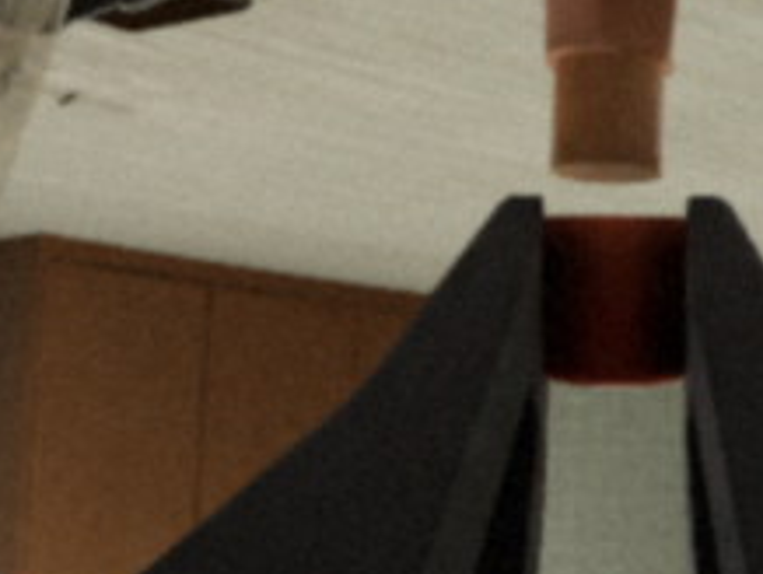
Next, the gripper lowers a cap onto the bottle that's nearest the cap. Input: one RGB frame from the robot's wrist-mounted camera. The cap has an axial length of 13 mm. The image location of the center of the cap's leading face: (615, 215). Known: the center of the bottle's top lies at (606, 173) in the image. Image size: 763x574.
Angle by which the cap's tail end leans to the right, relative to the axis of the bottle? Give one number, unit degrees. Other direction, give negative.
+2
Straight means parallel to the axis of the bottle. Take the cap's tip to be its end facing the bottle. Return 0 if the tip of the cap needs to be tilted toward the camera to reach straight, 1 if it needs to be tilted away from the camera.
1
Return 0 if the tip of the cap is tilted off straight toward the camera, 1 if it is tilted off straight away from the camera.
0
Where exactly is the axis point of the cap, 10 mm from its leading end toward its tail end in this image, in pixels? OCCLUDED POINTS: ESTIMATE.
(614, 339)
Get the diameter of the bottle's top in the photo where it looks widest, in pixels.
112
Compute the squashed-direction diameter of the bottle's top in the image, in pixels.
21
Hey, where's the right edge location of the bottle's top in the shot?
(662, 175)
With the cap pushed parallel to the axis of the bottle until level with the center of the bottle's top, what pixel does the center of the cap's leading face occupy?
(616, 169)
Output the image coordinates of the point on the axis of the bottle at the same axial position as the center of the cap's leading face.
(604, 219)
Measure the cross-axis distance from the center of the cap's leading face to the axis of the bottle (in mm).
2
